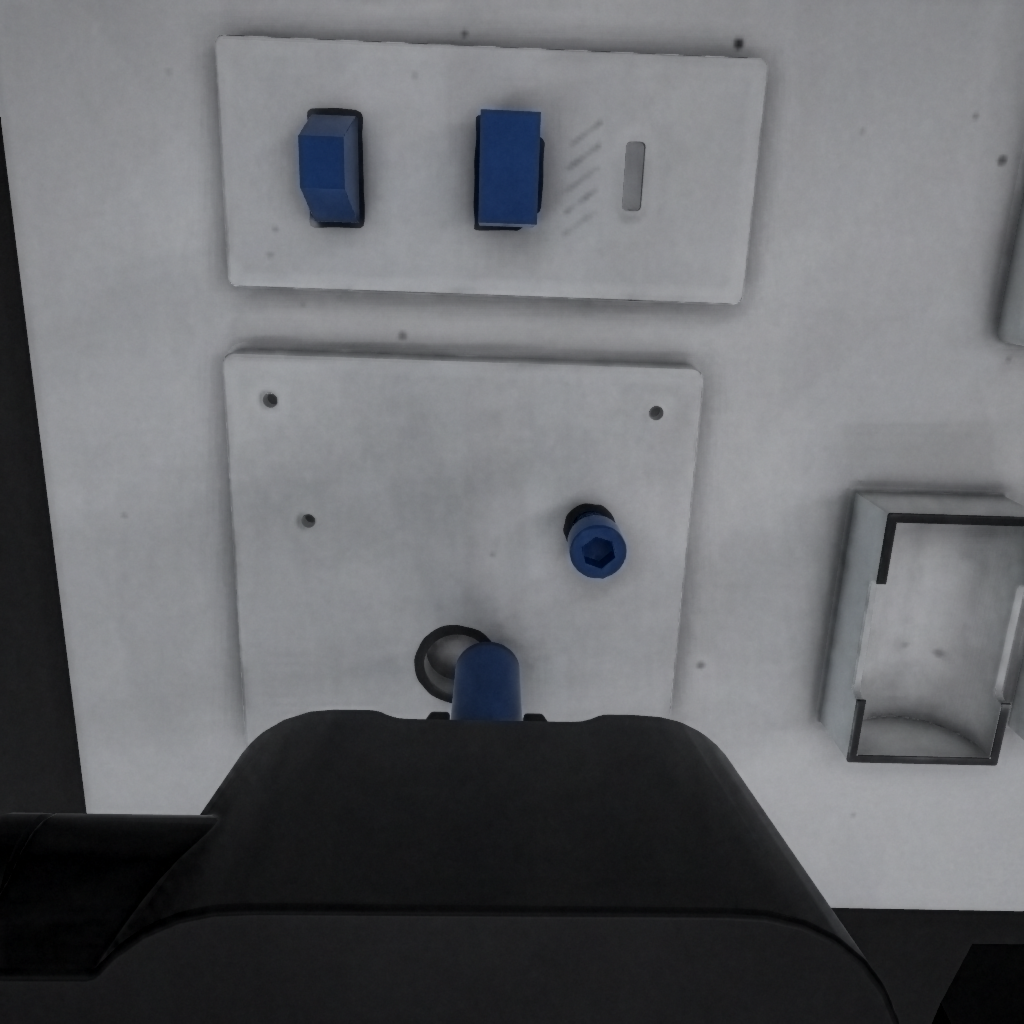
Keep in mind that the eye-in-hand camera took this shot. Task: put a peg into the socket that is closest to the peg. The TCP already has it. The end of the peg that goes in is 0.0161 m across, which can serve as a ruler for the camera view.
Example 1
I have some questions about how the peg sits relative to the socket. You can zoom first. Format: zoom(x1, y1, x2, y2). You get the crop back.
zoom(390, 600, 590, 800)
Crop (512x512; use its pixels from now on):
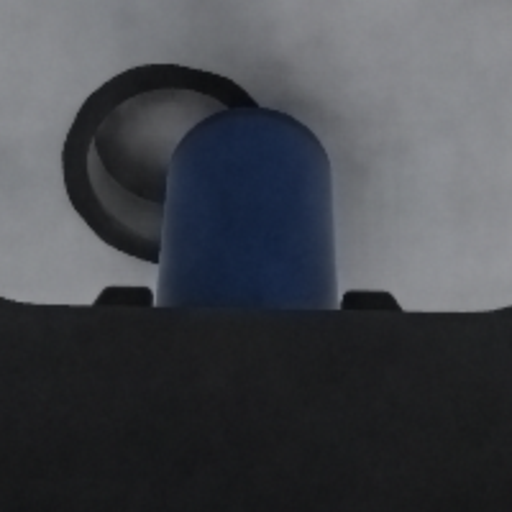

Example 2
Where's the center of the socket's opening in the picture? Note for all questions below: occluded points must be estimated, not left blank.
x=172, y=166

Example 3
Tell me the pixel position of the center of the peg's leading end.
x=250, y=178

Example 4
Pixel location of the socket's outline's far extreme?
x=168, y=243

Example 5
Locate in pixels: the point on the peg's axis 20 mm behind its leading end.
x=247, y=285

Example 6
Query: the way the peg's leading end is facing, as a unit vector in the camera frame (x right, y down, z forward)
[-0.02, -0.30, 0.95]

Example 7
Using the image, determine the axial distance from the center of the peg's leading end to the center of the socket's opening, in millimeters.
5.3 mm

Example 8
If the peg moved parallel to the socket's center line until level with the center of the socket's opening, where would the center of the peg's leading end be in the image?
x=250, y=153

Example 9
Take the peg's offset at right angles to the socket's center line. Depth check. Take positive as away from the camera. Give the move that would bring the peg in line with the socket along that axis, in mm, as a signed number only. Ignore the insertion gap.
+1.9

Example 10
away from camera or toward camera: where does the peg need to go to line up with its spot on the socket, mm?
away from camera, 1.9 mm

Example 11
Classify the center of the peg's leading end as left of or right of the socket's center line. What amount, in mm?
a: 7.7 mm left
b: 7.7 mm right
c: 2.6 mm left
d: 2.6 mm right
b

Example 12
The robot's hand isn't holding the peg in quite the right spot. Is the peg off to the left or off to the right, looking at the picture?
It's off to the right.

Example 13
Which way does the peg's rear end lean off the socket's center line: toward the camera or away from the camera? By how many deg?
Away, 1°
